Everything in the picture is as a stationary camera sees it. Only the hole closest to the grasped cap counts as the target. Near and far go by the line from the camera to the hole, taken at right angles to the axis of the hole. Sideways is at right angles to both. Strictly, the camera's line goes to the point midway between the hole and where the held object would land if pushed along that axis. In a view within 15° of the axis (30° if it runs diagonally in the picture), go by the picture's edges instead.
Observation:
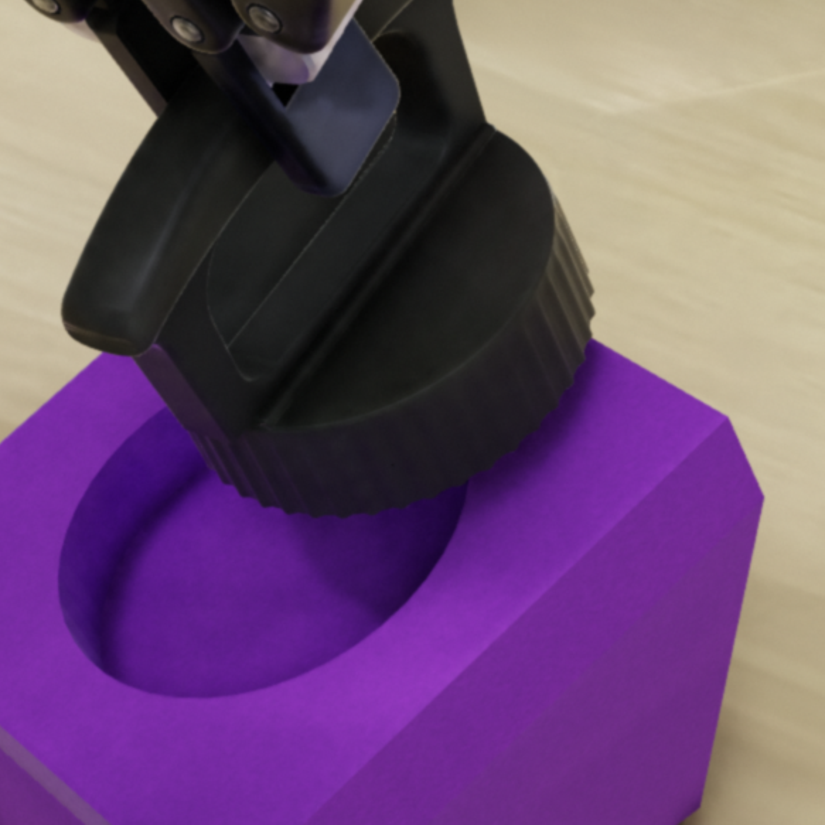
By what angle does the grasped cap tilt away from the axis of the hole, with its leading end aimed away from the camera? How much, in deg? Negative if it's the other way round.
1

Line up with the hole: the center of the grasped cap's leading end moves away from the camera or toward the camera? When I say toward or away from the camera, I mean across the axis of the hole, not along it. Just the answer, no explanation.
toward

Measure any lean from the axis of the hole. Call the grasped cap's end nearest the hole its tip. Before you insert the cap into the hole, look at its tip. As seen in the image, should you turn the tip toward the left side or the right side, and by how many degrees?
The right side, 2 degrees

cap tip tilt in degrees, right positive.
-2
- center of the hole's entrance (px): (259, 516)
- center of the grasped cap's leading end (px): (389, 352)
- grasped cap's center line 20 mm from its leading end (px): (347, 267)
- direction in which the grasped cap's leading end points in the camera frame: [0.33, 0.66, 0.68]
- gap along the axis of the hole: 9.2 mm
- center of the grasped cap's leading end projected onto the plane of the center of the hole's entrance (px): (409, 389)
